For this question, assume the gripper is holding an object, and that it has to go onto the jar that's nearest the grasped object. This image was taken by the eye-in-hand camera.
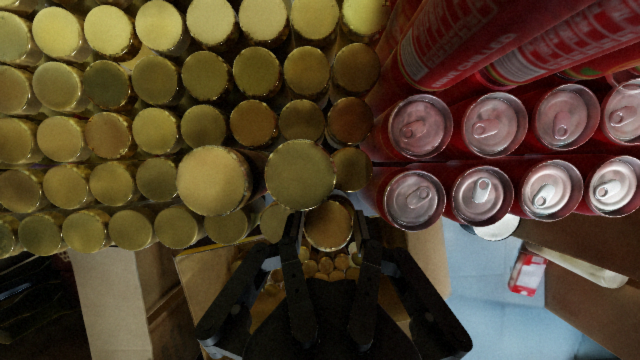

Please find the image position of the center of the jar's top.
(336, 220)
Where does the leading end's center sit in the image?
(327, 225)
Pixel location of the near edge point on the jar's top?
(333, 201)
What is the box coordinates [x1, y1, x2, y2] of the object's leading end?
[303, 202, 352, 251]
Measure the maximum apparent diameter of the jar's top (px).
39 px
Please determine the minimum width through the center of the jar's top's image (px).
37 px
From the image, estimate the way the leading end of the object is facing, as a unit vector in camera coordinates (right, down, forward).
[0.00, 0.42, 0.91]
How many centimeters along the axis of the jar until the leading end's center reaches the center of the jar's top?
Can't tell exactly from this far: about 0 to 1.7 cm. A closer look would settle it.
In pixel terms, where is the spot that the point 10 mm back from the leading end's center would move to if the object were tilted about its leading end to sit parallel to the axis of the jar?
(328, 228)
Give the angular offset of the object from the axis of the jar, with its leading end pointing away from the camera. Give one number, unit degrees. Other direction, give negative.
+30
